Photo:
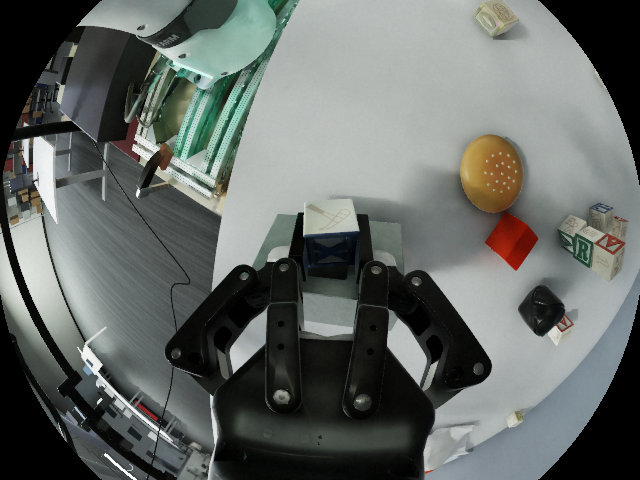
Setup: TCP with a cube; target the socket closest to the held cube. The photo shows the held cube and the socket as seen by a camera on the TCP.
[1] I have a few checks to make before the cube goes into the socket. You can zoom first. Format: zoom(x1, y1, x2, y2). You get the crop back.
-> zoom(280, 180, 400, 300)
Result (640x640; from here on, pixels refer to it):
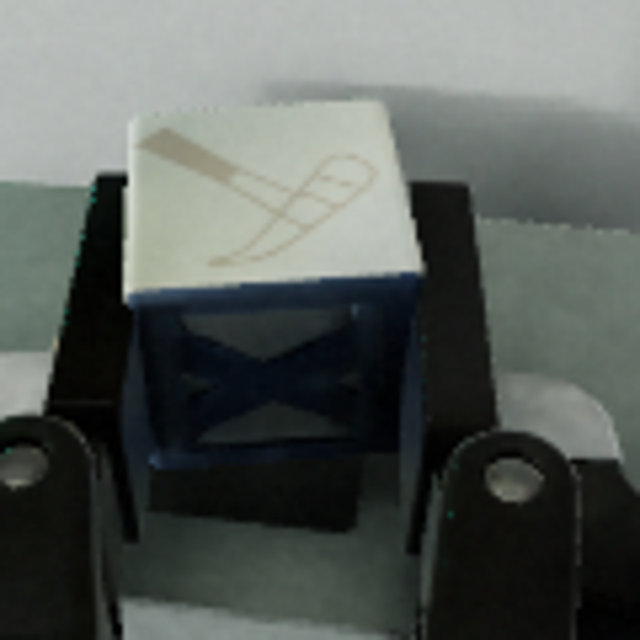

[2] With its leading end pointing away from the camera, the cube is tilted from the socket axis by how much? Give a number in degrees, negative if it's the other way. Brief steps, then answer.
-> If it were straight, the cube would be seen about 42° from end-on
It's seen about 42° from end-on
Its back end leans 42 - 42 = 0°
Answer: 0

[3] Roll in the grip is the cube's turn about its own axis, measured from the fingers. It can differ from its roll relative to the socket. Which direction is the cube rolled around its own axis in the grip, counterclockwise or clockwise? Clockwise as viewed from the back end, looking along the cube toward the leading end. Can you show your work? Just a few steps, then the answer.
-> Across its leading end, its midline runs from (151,375) to (391,360)
Square in the fingers, that would run from (152,365) to (392,370)
So it's rolled about 6° counterclockwise
Answer: counterclockwise

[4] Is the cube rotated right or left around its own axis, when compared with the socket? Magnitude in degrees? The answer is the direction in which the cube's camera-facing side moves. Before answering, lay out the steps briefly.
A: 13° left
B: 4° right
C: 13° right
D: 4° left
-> Across its leading end, its midline runs from (151,375) to (391,360)
Matched to the socket, that would run from (154,355) to (392,381)
So it's rolled about 13° right
Answer: C

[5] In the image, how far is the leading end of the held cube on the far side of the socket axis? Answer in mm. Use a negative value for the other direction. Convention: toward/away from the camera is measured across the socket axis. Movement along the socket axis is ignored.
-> 5.1

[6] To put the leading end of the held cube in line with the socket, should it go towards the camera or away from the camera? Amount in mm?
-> towards, 5.1 mm

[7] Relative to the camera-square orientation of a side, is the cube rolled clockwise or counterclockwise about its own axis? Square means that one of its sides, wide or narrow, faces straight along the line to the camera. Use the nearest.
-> counterclockwise
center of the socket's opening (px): (240,411)
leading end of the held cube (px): (272,368)
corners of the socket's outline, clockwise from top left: (145,306), (383,328), (353,536), (81,502)
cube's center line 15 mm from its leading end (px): (269,280)
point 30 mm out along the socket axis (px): (226,225)
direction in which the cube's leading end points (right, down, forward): [0.05, 0.69, 0.72]
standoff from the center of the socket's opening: 1.9 mm
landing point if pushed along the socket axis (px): (272,378)
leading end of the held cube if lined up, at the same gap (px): (239,401)
